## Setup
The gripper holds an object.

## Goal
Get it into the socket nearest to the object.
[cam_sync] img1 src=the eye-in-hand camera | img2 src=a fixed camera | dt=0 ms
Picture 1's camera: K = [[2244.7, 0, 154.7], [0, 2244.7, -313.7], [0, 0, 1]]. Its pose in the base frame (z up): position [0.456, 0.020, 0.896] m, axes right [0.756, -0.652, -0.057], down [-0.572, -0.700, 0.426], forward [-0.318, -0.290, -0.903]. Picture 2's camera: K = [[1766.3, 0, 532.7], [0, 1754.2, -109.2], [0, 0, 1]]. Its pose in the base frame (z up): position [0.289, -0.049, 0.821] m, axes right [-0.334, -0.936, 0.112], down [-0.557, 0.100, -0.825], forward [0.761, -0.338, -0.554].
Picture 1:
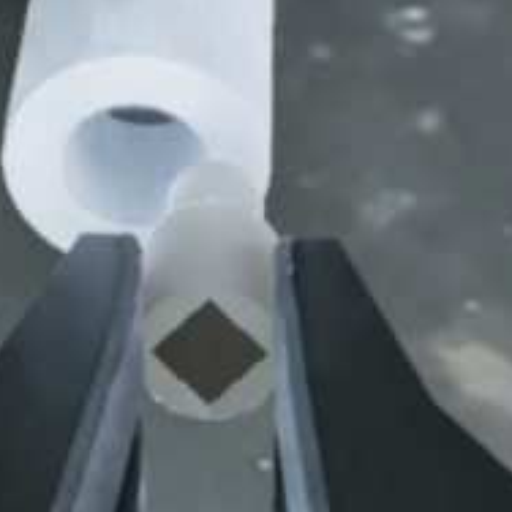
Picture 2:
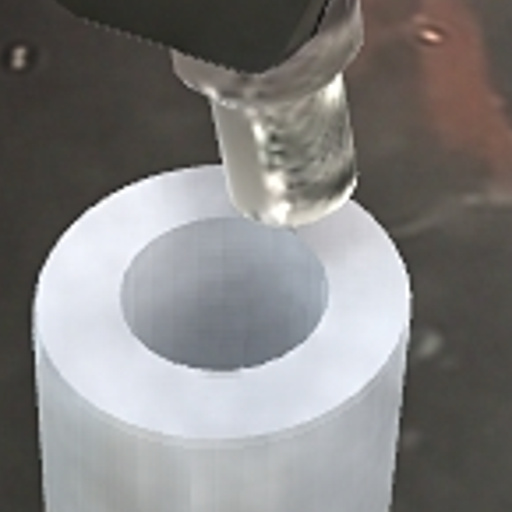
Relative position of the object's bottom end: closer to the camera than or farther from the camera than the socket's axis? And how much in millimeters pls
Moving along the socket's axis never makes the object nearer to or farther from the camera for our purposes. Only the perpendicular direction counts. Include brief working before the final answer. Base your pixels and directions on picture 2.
Picture 2: leading end at (294,187), socket at (225,290)
Picture 1: leading end at (215,202), socket at (135,166)
Let g be the gap along the axis, d the offset away from picture 2's camera, and s the offset to the right in picture 2
s ≈ 4.2 mm
In picture 2 it looks 6.6 mm out along the axis: 0.68 g + 0.73 d - 0.02 s = 6.6
In picture 1 it looks 2.3 mm out along the axis: 0.61 g - 0.42 d + 0.67 s = 2.3
Solving: g = 3.3 mm, d = 6.1 mm
Answer: farther, 6.1 mm

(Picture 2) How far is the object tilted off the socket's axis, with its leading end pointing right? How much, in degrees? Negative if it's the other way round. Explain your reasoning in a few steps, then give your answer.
Leading end at (294,187)
10 mm back along its center line: (272,63)
If it were straight, that would be at (300,72)
The difference has a component of 28.4 px left
At about 16.02 px/mm, that's 28.4 / 16.02 = 1.8 mm
Its tail end leans asin(1.8 / 10) = 10° that way, so its leading end points right
Answer: +10

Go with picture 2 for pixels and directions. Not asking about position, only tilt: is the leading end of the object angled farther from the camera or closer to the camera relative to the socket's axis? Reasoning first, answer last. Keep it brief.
Leading end at (294,187)
10 mm back along its center line: (272,63)
If it were straight, that would be at (300,72)
The difference has a component of 10.4 px farther from the camera
At about 10.2 px/mm, that's 10.4 / 10.2 = 1.0 mm
Its tail end leans asin(1.0 / 10) = 6° that way, so its leading end points closer to the camera
Answer: closer

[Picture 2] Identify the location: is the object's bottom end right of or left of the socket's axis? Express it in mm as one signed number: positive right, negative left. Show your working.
Leading end at (294,187), socket at (225,290)
Gap along the axis ≈ 3.3 mm
Pushed straight in, it lands at (292,224)
Its miss has a component of 64.6 px right
Scale that way ≈ 15.46 px/mm
Offset = 64.6 / 15.46 = 4.2 mm
Answer: +4.2

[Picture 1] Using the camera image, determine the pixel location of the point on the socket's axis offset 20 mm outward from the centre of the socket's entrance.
(118,321)

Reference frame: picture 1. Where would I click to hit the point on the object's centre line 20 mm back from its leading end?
(210,319)

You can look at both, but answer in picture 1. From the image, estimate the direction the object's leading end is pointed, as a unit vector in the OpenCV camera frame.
[0.05, -0.23, 0.97]

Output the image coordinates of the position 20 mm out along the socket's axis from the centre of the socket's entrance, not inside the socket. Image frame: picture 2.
(230,49)

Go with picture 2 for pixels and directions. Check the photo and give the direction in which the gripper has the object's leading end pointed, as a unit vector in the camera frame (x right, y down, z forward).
[0.08, 0.87, 0.48]

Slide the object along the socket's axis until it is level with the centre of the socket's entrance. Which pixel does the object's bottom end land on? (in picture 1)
(216,178)
